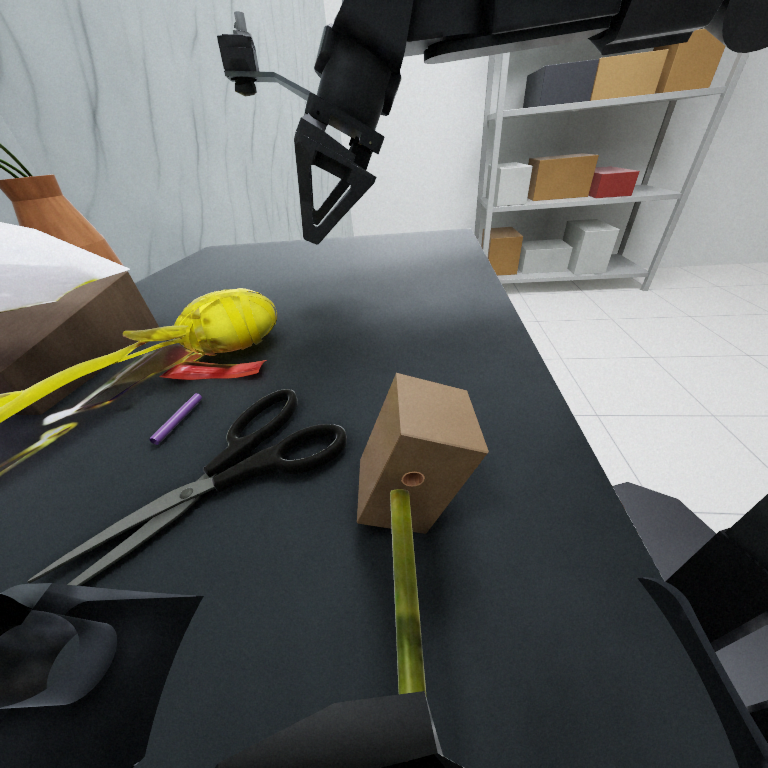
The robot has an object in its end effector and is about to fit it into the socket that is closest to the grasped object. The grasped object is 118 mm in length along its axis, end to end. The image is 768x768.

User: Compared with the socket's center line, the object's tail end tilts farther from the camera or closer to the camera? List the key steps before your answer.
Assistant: If it were straight, the object would be seen about 56° from end-on
It's seen about 63° from end-on
Its tail end leans 63 - 56 = 7° farther from the camera, so its leading end points closer to the camera
Final answer: Farther
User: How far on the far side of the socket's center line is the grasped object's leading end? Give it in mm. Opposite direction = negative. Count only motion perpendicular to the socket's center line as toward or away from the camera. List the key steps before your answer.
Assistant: Leading end at (399,490), socket at (413,479)
Gap along the axis ≈ 6.3 mm
Pushed straight in, it lands at (398,477)
Its miss has a component of 3.0 px closer to the camera
Scale that way ≈ 1.48 px/mm
Offset = 3.0 / 1.48 = 2.0 mm
Final answer: -2.0
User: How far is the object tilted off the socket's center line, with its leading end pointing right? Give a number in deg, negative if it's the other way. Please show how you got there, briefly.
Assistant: Leading end at (399,490)
50 mm back along its center line: (408,653)
If it were straight, that would be at (408,648)
The difference has a component of 1.7 px left
At about 3.55 px/mm, that's 1.7 / 3.55 = 0.5 mm
Its tail end leans asin(0.5 / 50) = 1° that way, so its leading end points right
Final answer: 1
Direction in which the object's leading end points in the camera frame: [-0.02, -0.70, 0.71]
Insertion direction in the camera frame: [-0.01, -0.60, 0.80]
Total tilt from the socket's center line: 7°
